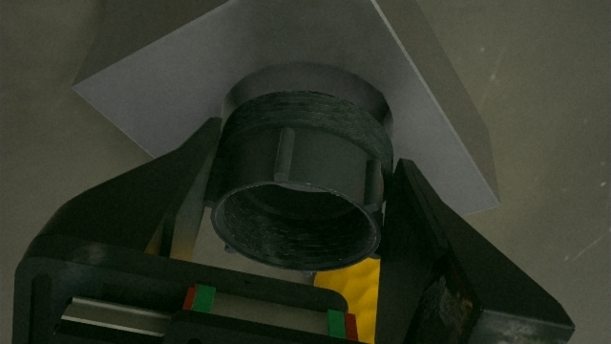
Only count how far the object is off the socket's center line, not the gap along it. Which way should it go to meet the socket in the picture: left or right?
Left
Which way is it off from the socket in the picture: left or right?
Right
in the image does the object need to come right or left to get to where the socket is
left
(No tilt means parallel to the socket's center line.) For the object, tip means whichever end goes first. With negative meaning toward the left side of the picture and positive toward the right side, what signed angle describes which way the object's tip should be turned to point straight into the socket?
-2°
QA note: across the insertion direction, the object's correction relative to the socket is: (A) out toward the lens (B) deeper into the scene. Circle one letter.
B
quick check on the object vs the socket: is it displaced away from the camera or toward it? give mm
toward the camera, 5 mm
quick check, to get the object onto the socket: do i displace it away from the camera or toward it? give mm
away from the camera, 5 mm
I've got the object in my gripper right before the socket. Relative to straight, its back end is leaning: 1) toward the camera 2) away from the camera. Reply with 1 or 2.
2
